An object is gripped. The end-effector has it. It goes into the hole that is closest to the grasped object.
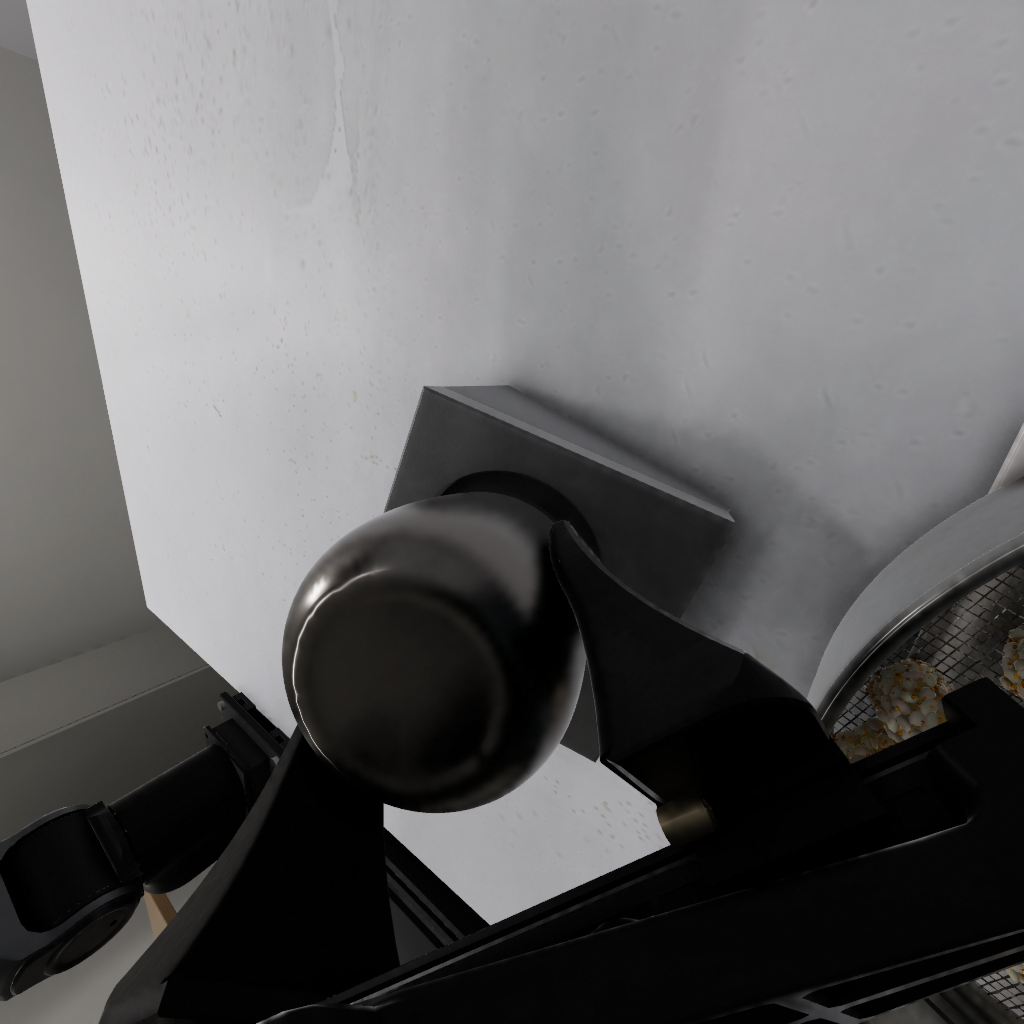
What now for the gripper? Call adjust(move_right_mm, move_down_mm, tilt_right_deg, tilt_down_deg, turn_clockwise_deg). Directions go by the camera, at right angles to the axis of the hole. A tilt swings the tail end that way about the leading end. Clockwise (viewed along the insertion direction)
adjust(3.3, -4.1, -4, 5, 0)
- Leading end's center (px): (487, 586)
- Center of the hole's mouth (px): (500, 570)
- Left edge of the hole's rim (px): (408, 561)
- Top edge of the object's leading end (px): (488, 489)
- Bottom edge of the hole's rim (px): (501, 660)
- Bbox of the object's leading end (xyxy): [395, 489, 586, 678]
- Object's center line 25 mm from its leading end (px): (467, 611)
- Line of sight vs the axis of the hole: 26°
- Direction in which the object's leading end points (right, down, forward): [0.19, -0.15, 0.97]
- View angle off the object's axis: 23°
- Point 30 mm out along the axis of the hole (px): (473, 604)
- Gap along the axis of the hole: 6 mm
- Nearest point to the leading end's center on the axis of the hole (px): (496, 576)
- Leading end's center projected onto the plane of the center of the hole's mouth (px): (492, 580)
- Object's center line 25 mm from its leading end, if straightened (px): (462, 617)
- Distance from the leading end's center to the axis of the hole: 5 mm
